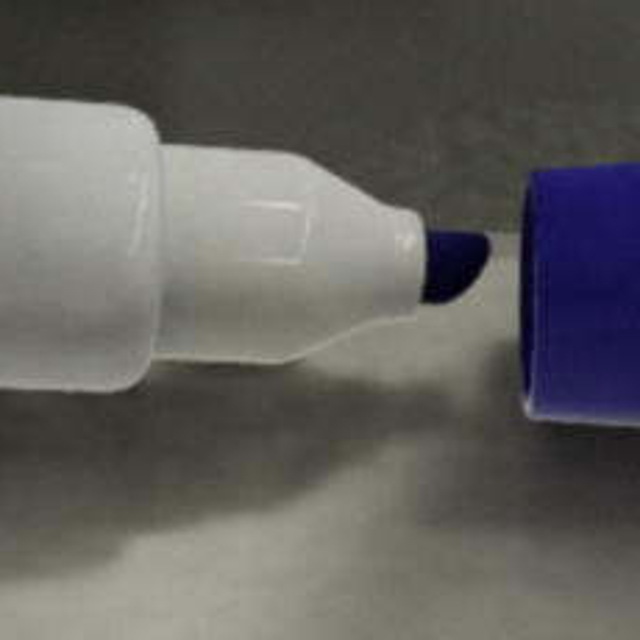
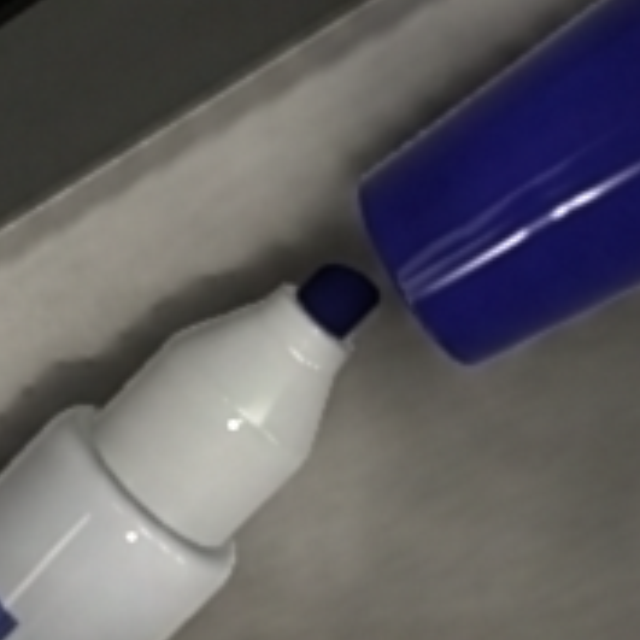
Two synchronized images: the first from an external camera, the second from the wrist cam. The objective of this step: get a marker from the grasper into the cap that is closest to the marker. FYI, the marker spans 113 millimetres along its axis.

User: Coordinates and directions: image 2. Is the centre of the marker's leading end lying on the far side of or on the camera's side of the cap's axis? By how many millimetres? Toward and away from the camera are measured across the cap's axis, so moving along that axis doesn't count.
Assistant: camera's side, 2.3 mm
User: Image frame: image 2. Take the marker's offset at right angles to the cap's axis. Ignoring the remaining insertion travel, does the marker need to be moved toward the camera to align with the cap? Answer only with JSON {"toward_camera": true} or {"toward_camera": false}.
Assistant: {"toward_camera": false}
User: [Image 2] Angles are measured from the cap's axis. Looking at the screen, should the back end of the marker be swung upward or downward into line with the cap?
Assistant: upward
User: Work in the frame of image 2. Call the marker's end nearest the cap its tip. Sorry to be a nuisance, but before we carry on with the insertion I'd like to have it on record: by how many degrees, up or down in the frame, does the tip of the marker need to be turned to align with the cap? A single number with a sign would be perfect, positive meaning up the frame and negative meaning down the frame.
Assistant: -14°
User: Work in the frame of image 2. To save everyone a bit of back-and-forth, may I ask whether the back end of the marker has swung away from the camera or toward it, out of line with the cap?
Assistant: Toward
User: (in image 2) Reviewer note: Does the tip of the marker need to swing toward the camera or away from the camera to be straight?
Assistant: The tip needs to swing 5° toward the camera.
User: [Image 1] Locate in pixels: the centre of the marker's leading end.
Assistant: [486, 256]
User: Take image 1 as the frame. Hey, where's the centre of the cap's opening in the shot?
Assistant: [527, 295]
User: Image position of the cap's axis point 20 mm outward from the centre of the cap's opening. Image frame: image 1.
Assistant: [208, 297]
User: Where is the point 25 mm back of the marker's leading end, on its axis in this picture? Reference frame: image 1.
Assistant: [92, 233]
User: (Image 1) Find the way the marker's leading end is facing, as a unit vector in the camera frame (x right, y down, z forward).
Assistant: [0.98, 0.02, 0.22]
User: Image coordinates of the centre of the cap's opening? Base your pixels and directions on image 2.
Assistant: [418, 272]
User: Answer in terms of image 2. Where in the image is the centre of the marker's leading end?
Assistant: [368, 273]
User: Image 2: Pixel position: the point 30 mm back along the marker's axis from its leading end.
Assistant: [82, 564]
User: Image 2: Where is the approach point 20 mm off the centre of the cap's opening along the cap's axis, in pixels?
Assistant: [187, 412]
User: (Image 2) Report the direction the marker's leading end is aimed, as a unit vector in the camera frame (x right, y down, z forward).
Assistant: [0.66, -0.68, -0.33]
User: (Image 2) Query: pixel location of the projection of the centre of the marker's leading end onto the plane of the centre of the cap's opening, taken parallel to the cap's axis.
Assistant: [398, 255]
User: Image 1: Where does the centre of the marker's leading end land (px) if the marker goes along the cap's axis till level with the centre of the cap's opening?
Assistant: [526, 255]
